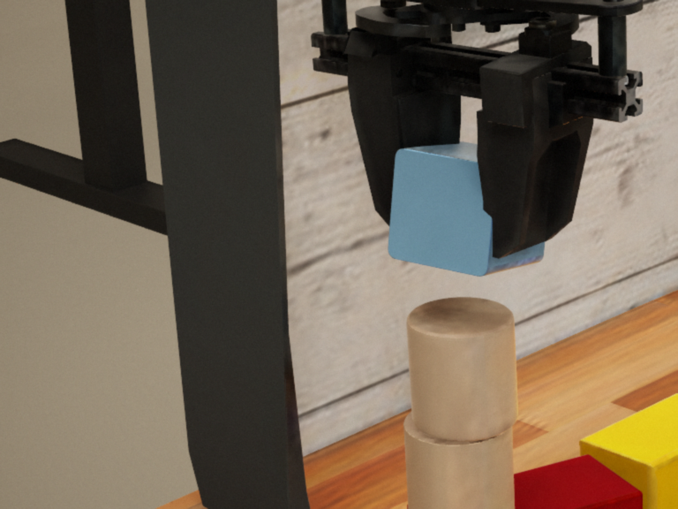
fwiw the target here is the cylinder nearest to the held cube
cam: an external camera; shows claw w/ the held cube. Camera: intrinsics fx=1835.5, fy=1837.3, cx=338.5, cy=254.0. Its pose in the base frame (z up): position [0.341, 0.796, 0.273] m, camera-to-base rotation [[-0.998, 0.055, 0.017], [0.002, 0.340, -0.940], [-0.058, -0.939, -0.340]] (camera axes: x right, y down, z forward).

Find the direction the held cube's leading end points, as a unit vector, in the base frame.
[0.13, 0.15, -0.98]

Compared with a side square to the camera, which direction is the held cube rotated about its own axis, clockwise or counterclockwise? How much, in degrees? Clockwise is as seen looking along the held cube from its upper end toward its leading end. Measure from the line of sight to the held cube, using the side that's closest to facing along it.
clockwise, 30 degrees

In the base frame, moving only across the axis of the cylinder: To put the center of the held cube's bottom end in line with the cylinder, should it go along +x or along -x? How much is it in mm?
+x, 2 mm

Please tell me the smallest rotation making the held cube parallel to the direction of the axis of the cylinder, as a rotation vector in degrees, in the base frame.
[-9, 8, 0]

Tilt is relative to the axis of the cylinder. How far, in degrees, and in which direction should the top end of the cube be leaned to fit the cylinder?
7° to the left

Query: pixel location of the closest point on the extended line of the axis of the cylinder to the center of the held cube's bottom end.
(457, 258)

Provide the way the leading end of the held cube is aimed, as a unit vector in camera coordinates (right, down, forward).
[-0.07, 0.98, 0.20]

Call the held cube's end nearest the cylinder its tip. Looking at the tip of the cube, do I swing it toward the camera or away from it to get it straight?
Away

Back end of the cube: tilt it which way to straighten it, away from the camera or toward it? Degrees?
Toward the camera, 9°

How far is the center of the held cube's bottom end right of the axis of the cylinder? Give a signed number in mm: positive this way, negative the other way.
+2

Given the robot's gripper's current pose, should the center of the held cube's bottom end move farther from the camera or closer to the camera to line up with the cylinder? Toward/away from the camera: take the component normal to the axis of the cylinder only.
farther

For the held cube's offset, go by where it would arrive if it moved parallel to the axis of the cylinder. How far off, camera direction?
2 mm too close to the camera.

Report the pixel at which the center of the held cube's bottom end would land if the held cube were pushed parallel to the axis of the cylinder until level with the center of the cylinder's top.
(467, 316)

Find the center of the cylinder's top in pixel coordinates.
(459, 314)

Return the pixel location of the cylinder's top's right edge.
(513, 312)

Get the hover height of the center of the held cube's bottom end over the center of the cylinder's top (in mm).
16 mm

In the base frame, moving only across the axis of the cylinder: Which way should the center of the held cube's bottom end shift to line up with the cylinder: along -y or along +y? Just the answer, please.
-y

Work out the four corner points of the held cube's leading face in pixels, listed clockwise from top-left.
(387, 257), (446, 244), (542, 264), (485, 278)

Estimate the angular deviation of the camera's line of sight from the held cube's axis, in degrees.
79 degrees

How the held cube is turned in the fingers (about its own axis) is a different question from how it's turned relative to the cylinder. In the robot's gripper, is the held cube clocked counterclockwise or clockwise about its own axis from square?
counterclockwise
